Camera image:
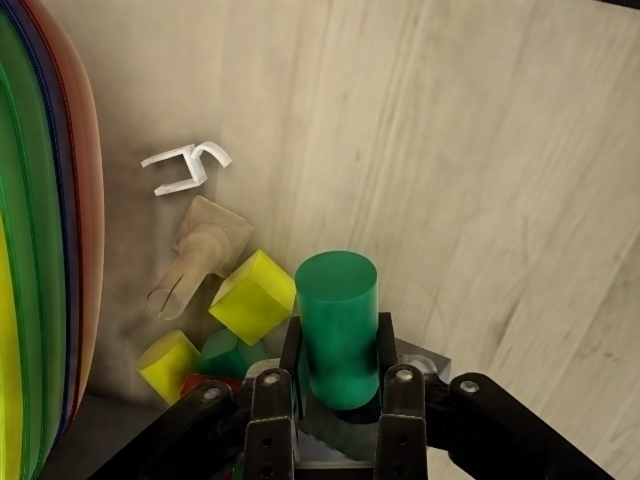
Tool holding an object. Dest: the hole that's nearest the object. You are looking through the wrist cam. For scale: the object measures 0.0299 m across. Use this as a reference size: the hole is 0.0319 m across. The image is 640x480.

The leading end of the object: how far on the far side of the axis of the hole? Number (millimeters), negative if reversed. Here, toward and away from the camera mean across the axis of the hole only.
+4
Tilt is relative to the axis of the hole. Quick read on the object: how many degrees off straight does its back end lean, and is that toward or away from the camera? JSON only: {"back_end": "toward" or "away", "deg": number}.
{"back_end": "toward", "deg": 11}
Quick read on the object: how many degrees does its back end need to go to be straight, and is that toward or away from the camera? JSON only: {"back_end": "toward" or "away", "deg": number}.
{"back_end": "away", "deg": 11}
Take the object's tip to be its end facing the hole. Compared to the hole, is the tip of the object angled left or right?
Right.
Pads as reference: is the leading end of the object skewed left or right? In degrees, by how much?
1° left
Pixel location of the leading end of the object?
x=344, y=380
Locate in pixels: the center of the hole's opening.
x=359, y=395
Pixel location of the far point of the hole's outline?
x=359, y=369
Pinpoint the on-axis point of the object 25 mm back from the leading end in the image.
x=341, y=340
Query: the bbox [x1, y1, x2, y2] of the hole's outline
[323, 370, 397, 424]
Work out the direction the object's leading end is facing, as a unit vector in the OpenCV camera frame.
[0.09, 0.83, 0.56]
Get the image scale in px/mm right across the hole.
2.3
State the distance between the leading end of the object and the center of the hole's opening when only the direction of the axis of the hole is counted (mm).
4
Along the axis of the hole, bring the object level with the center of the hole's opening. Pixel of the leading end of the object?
x=344, y=388
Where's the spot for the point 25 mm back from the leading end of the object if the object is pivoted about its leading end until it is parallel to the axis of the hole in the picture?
x=344, y=332
